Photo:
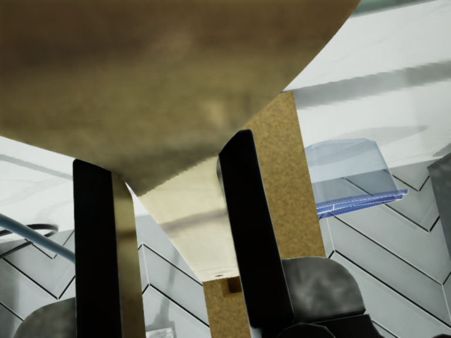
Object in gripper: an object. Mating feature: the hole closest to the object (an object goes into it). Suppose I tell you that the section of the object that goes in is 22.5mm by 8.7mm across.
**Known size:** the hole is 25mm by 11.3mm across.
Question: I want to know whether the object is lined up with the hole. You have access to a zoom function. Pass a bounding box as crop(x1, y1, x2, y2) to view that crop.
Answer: crop(150, 188, 300, 338)
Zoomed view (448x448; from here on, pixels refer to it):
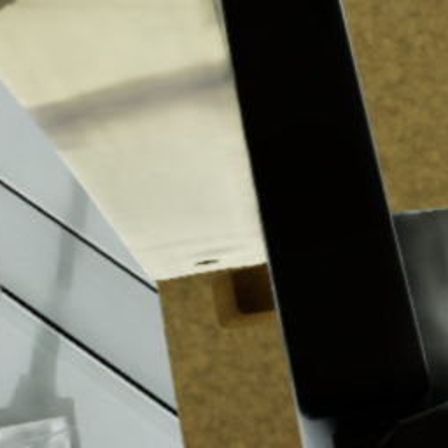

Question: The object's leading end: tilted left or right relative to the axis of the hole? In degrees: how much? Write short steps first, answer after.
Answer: Leading end at x=208, y=249
50 mm back along its center line: x=190, y=206
If it were straight, that would be at x=166, y=263
The difference has a component of 22.8 px right
At about 6.58 px/mm, that's 22.8 / 6.58 = 3.5 mm
Its back end leans asin(3.5 / 50) = 4° that way, so its leading end points left
Final answer: Left, 4°

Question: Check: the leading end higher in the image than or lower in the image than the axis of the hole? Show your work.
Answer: Leading end at x=208, y=249, hole at x=276, y=291
Gap along the axis ≈ 29.8 mm
Pushed straight in, it lands at x=226, y=243
Its miss has a component of 48.1 px up in the image
Scale that way ≈ 5.14 px/mm
Offset = 48.1 / 5.14 = 9.4 mm
Final answer: Higher

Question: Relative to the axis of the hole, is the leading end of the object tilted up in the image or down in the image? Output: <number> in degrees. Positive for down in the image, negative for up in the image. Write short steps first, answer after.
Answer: Leading end at x=208, y=249
50 mm back along its center line: x=190, y=206
If it were straight, that would be at x=166, y=263
The difference has a component of 57.5 px up in the image
At about 6.75 px/mm, that's 57.5 / 6.75 = 8.5 mm
Its back end leans asin(8.5 / 50) = 10° that way, so its leading end points down in the image
Final answer: 10

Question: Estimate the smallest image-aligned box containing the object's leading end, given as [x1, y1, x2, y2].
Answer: [153, 222, 263, 279]

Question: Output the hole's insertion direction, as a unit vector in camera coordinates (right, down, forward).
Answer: [0.11, 0.14, 0.98]

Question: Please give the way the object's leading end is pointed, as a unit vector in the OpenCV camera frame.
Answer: [0.04, 0.31, 0.95]
